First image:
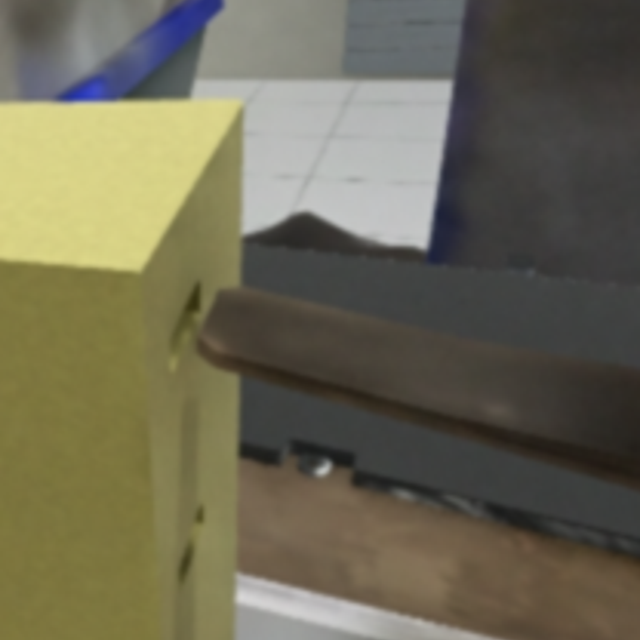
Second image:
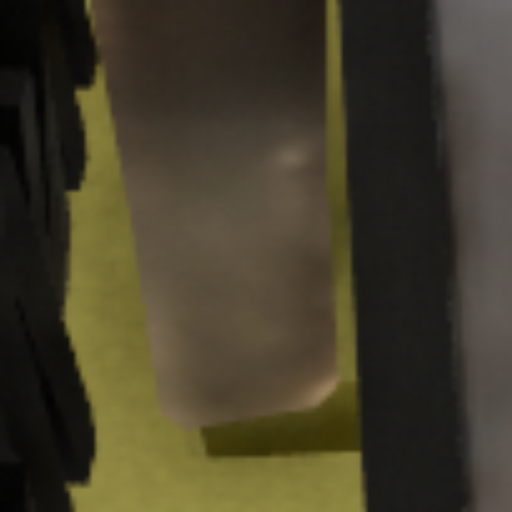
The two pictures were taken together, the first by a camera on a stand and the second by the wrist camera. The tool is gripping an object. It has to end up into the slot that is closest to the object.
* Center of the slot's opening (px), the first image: [186, 325]
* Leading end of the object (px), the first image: [206, 319]
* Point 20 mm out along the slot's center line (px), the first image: [421, 352]
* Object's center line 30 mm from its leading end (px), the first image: [572, 406]
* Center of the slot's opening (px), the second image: [290, 418]
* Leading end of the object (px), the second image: [248, 401]
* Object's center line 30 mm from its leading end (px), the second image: [219, 98]
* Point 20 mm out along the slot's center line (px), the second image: [258, 273]
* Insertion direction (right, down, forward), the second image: [0.06, 0.52, 0.85]
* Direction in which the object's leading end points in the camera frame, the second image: [0.02, 0.62, 0.79]
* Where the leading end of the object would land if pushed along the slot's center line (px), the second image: [250, 411]
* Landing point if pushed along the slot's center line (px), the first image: [191, 318]
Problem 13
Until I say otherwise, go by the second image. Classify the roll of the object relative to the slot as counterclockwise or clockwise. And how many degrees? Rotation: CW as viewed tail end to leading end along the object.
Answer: Counterclockwise, 9°
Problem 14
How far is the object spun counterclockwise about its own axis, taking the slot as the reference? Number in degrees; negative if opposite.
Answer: +9
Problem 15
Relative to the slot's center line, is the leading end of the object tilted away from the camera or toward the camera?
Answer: Toward
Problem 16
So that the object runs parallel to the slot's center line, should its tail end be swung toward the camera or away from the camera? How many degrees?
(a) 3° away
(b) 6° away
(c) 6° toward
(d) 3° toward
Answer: c
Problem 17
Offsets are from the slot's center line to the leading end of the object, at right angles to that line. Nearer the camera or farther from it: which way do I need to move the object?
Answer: Nearer the camera.
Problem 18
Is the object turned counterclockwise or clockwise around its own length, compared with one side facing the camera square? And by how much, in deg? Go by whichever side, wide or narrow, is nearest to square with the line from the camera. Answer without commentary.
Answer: Counterclockwise, 4°
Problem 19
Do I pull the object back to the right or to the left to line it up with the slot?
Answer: right
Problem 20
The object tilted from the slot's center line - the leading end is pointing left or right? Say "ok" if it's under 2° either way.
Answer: Left
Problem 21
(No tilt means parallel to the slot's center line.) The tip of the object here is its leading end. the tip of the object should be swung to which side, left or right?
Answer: right
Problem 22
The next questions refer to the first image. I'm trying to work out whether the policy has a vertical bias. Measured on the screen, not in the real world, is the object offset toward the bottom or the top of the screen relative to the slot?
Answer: Top
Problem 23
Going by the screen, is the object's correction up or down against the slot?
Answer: The correction is down on the screen.
